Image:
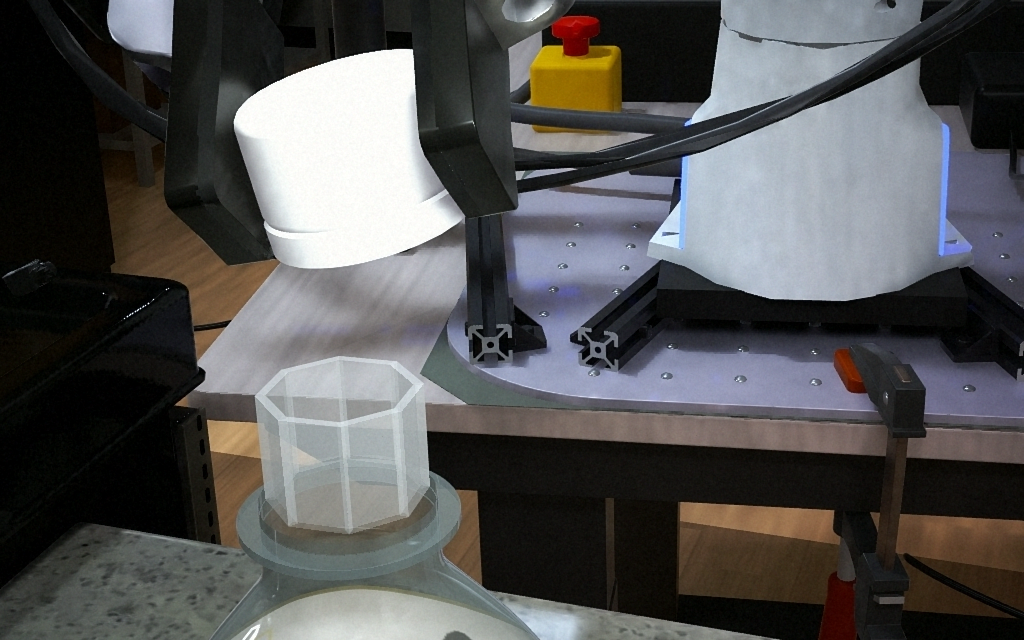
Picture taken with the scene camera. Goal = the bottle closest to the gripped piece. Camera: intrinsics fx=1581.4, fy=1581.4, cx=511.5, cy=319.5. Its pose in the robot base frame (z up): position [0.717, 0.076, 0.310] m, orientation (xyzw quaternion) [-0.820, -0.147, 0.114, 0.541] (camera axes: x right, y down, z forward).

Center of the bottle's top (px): (339, 389)
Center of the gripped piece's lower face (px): (376, 221)
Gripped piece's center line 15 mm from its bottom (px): (344, 119)
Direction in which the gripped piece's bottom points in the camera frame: [0.25, 0.88, 0.41]
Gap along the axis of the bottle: 25 mm
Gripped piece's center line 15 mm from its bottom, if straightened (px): (369, 114)
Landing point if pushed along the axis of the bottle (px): (387, 388)
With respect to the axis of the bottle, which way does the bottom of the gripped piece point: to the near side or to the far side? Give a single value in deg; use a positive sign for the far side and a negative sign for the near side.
1
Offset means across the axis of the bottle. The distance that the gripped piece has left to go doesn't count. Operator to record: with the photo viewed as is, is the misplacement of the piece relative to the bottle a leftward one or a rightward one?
Rightward
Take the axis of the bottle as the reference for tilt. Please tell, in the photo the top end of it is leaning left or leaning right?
left
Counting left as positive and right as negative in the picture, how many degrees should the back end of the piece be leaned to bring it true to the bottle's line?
-13°
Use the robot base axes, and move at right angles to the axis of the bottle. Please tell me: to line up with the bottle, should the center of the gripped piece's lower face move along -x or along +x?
-x
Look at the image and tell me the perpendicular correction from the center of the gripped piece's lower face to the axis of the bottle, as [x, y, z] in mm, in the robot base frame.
[-6.4, -2.4, 0.0]
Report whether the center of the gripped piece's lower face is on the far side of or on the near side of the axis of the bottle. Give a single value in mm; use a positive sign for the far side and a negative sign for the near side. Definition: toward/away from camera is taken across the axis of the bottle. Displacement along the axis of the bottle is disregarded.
-1
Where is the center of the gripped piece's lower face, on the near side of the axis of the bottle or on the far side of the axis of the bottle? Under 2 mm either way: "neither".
neither
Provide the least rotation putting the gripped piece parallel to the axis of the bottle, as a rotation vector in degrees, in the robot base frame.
[-7, 11, 0]
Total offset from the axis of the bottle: 7 mm
